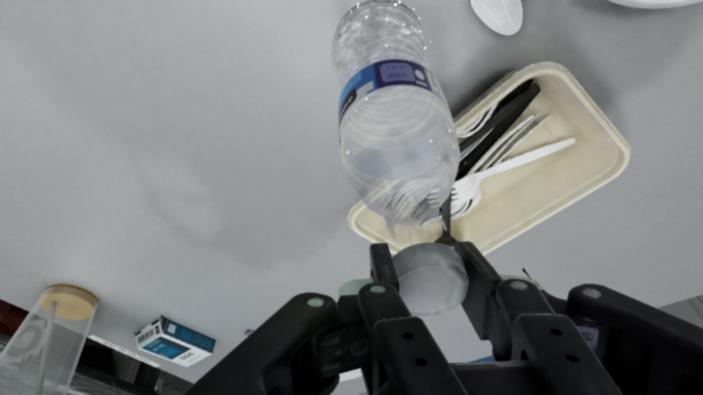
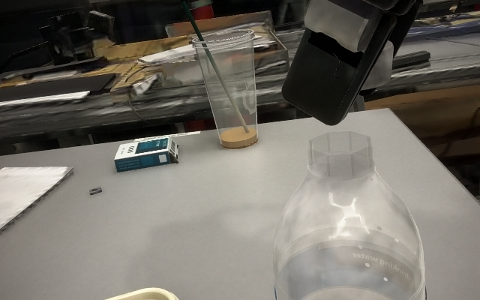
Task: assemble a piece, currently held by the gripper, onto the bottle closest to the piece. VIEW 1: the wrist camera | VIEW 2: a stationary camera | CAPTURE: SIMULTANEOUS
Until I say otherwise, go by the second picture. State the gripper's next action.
Tilt the piece's tail end 5° to the left, pivoting on its leading end. Move the piece 3.2 mm to the left. Then guide it straight on.
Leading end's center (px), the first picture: (423, 268)
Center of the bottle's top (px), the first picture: (414, 227)
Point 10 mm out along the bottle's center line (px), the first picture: (418, 245)
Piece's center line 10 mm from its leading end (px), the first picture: (428, 289)
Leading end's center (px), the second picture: (345, 78)
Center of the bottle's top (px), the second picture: (339, 143)
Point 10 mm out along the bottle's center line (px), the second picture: (337, 117)
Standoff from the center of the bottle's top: 24.4 mm
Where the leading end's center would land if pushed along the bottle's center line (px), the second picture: (348, 143)
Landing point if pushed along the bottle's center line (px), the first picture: (414, 222)
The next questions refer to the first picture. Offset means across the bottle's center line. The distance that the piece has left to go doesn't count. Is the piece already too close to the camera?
Yes
